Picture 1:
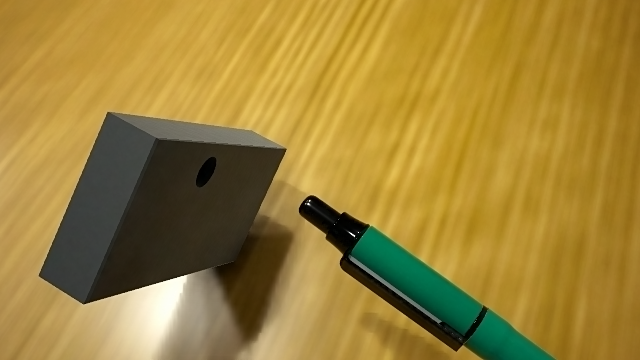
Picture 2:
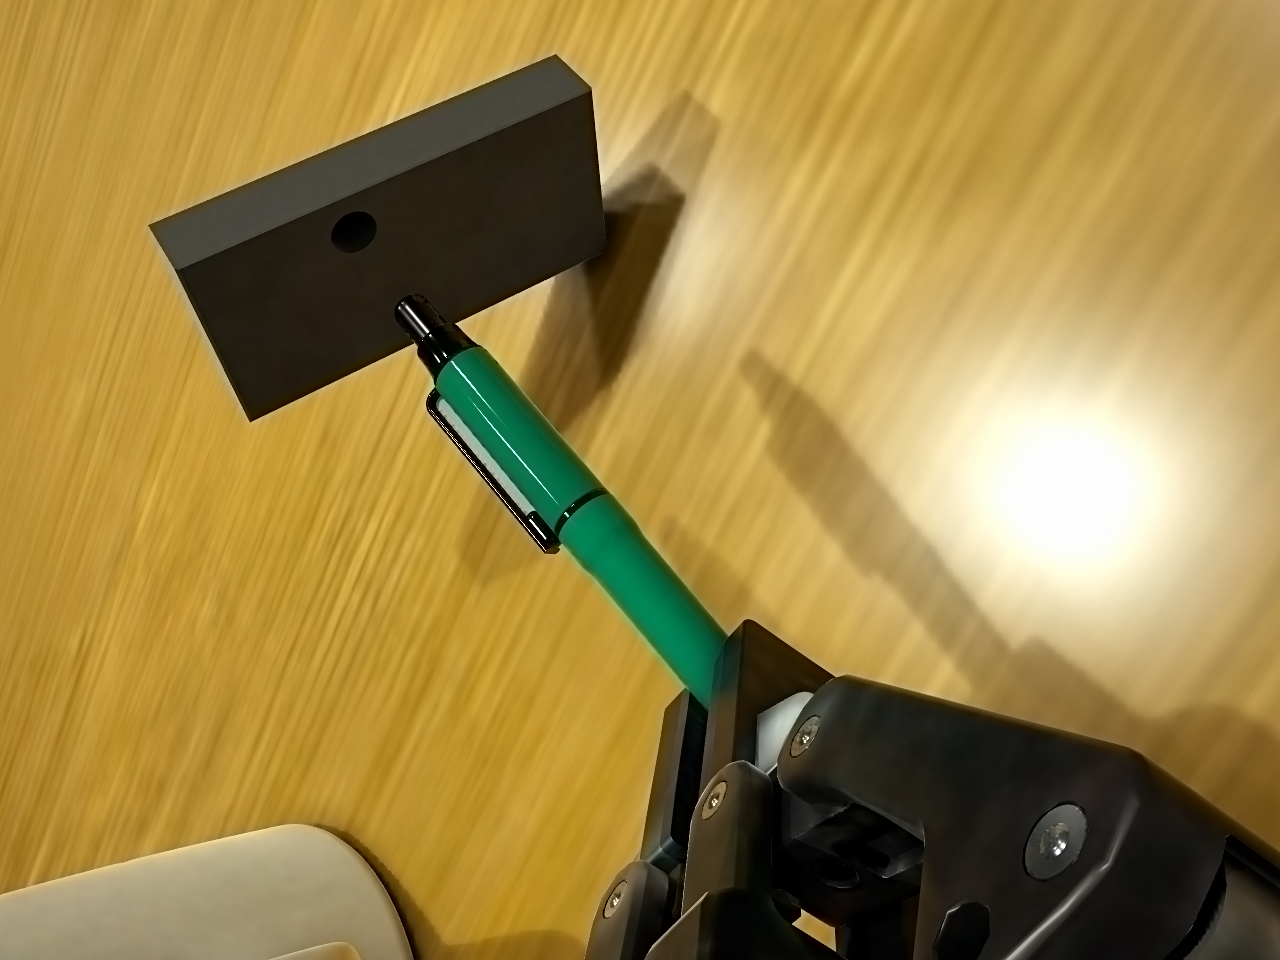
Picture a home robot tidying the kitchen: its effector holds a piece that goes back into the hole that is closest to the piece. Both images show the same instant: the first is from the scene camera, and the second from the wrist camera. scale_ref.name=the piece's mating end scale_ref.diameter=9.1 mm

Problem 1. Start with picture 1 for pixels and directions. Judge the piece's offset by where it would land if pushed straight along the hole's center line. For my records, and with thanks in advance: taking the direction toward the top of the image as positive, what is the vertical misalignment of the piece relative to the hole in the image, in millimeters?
+5 mm
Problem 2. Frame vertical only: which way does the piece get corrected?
Toward the bottom
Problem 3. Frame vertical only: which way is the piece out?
Toward the top
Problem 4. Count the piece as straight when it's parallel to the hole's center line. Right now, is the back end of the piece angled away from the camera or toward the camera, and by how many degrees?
Away from the camera, 7 degrees
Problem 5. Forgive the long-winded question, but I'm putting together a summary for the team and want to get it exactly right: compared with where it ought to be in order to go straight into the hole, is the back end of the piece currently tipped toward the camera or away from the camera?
Away
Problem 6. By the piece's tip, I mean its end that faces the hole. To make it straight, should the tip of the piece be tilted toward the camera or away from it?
The tip should be tilted 7° away from the camera.
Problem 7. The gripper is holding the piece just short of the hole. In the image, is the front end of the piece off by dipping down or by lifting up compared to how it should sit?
up
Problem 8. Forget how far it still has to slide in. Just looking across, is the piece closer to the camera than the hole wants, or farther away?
closer
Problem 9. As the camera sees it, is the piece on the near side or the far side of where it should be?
the near side
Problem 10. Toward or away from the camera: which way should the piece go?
Away from the camera
